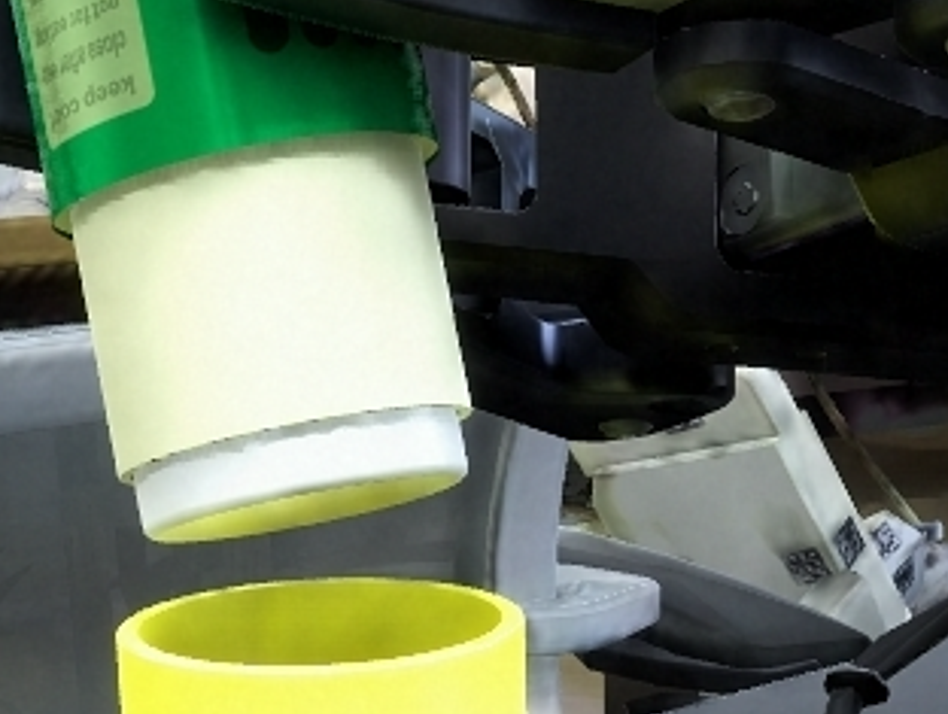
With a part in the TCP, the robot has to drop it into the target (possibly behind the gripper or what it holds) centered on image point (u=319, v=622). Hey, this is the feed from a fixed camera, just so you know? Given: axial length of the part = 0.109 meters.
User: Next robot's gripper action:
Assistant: Swing the part's upper end 8.3° right and 16.6° toward the camera, pivoting on its lower end. Shift the part 0.6 mm right. Then guide it straight in.

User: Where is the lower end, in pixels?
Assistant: [306, 510]

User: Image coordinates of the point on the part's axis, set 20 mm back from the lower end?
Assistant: [257, 252]

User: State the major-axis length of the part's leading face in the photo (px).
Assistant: 330 px

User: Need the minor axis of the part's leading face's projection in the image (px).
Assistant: 33 px

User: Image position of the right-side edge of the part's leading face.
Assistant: [469, 479]

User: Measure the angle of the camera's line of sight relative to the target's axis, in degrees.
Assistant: 77.0°

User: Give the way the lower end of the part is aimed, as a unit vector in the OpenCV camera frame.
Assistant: [0.18, 0.98, -0.06]

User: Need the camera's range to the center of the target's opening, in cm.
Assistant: 22.6 cm

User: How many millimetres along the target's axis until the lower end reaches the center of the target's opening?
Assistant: 8.7 mm

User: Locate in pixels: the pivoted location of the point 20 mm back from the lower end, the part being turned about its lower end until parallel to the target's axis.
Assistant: [295, 244]

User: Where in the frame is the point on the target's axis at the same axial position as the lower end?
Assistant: [314, 510]

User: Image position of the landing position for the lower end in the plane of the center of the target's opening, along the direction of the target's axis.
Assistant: [311, 622]
